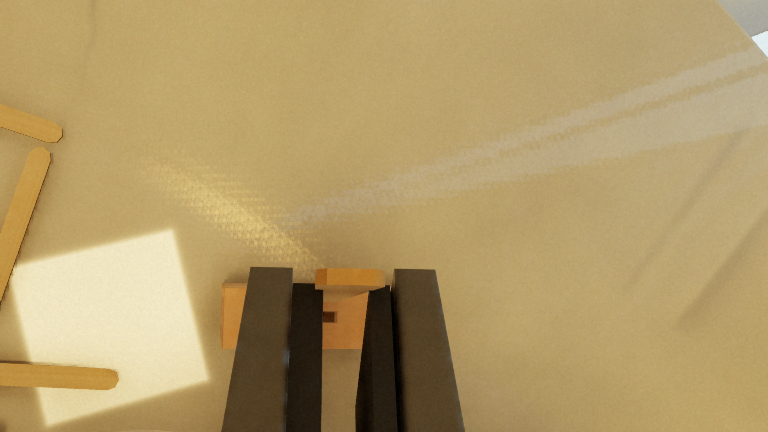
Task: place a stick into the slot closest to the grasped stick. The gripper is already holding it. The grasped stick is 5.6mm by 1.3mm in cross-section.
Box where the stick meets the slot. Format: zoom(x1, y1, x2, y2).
zoom(260, 260, 360, 360)
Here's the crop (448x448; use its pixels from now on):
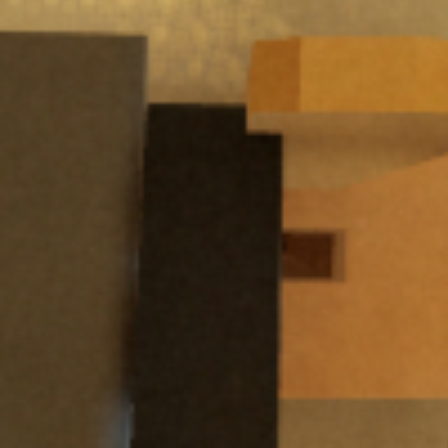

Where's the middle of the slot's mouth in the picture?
[272, 255]

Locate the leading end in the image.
[281, 177]

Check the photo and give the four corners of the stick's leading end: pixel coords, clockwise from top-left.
[240, 164], [323, 166], [322, 190], [239, 188]

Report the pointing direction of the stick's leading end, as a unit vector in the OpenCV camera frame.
[-0.09, 0.11, 0.99]

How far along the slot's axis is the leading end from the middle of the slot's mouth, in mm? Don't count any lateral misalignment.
Can't tell exactly when looking along the axis: roughly 0 to 17 mm. A side view would settle it.

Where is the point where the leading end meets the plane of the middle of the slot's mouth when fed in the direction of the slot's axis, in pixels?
[276, 175]

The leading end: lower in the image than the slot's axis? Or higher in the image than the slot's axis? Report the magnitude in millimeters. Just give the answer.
higher, 4 mm

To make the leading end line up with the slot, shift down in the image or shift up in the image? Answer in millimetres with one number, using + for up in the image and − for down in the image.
-4

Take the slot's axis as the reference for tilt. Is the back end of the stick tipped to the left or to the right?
left

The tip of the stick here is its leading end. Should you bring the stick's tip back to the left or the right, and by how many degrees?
The left, 7°

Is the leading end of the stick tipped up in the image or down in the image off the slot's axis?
down

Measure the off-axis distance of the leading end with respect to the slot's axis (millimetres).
4 mm
